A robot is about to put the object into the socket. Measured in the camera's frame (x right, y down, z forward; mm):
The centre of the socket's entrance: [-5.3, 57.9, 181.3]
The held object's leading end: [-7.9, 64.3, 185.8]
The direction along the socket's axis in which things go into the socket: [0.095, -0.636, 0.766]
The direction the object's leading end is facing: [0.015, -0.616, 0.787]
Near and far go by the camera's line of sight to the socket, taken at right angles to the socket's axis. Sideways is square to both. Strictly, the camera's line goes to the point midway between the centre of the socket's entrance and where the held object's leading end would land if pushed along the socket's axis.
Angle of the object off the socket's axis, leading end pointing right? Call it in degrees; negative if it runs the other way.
-4
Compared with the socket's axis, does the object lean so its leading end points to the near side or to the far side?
Far side
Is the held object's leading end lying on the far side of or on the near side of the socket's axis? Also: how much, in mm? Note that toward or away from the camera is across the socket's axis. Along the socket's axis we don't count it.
8.0 mm to the far side
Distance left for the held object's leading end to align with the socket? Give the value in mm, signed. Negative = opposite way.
-1.8
